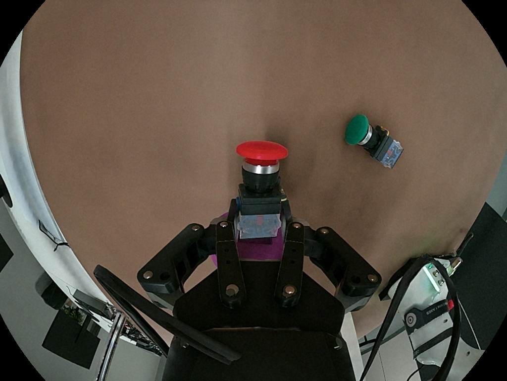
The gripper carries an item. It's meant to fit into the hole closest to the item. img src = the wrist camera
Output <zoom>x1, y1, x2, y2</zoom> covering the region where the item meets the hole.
<zoom>110, 80, 360, 330</zoom>
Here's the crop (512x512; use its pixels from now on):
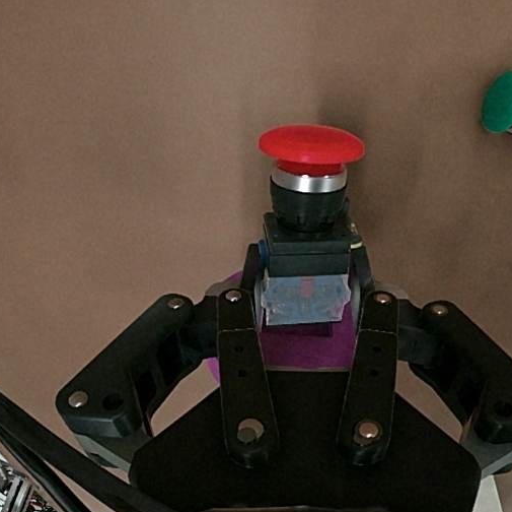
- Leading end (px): [298, 307]
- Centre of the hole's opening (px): [296, 315]
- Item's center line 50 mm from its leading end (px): [306, 205]
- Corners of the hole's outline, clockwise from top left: [264, 295], [331, 299], [333, 337], [258, 332]
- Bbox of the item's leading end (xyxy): [260, 287, 340, 329]
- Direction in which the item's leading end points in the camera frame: [-0.06, 0.89, 0.44]
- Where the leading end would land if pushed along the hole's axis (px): [294, 351]
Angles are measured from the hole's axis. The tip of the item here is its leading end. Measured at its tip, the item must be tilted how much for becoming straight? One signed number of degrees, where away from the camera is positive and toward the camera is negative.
+4°
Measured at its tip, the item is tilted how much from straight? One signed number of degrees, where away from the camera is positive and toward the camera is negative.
-4°
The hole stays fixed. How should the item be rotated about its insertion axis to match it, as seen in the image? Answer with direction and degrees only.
clockwise 11 degrees
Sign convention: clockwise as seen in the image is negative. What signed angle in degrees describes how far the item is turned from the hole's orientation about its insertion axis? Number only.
11
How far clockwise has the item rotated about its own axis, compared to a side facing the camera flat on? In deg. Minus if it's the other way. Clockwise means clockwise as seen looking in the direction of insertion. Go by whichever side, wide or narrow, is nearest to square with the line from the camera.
-13
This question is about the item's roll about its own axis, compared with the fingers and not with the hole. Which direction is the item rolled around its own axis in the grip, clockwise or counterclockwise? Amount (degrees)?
Counterclockwise, 11 deg
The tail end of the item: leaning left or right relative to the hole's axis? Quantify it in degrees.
0 deg
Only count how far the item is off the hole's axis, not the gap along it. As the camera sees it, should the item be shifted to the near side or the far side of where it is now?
the far side
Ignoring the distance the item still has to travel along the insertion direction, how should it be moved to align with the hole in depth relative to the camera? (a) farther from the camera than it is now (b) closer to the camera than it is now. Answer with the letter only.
a
